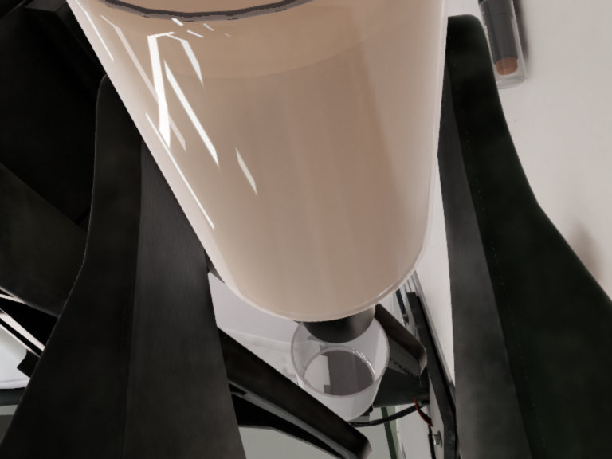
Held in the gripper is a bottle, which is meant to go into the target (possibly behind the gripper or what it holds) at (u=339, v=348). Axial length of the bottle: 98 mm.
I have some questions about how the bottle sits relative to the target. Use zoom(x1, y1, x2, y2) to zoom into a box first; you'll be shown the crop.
zoom(200, 140, 490, 430)
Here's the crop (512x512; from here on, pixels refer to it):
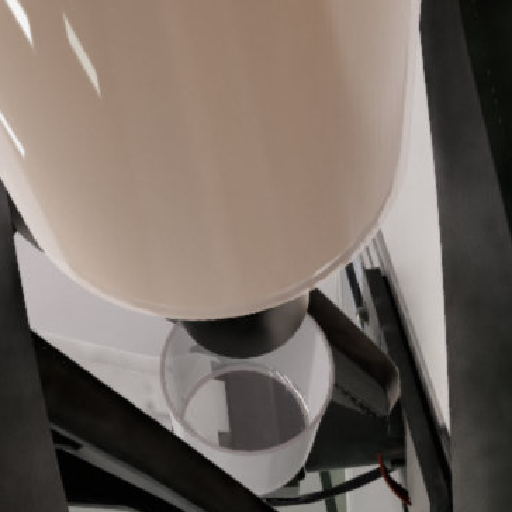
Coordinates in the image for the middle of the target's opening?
[246, 368]
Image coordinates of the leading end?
[243, 300]
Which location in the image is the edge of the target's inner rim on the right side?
[330, 373]
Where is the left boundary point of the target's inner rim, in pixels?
[163, 363]
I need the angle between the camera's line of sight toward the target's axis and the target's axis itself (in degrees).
20°
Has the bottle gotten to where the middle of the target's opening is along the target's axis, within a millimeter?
No
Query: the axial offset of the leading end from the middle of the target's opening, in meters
0.0112 m
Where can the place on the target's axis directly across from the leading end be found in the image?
[248, 335]
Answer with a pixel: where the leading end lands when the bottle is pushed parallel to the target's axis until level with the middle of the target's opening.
[242, 334]
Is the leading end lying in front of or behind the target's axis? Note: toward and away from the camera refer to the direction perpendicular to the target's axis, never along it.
Behind
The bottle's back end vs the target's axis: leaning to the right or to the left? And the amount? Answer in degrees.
Left, 6°
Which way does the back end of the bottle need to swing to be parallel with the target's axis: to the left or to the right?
Right
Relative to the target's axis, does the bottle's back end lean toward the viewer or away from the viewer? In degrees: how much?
Toward, 1°
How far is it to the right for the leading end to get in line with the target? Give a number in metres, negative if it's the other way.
0.0008
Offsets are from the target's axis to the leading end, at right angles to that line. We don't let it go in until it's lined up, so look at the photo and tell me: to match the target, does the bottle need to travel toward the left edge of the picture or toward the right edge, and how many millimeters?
Toward the right edge, 0.8 mm
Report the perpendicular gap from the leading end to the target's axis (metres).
0.0047 m
